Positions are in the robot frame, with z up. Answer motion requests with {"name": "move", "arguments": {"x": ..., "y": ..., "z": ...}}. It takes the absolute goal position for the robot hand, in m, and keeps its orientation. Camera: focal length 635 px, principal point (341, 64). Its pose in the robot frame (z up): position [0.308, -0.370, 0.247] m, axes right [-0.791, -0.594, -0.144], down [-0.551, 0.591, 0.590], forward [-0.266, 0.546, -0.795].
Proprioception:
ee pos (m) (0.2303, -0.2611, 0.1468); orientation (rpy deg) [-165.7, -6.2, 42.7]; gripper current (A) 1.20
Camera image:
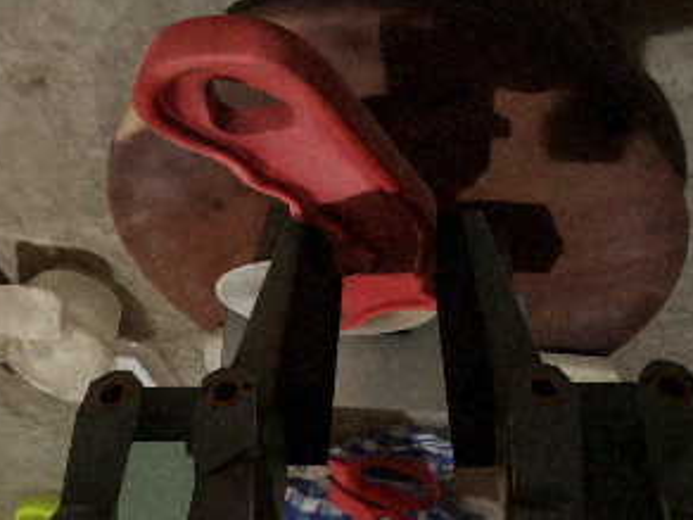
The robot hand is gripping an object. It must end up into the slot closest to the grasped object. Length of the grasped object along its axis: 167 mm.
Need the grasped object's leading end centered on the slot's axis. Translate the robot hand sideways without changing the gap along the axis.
{"name": "move", "arguments": {"x": 0.2318, "y": -0.2609, "z": 0.1455}}
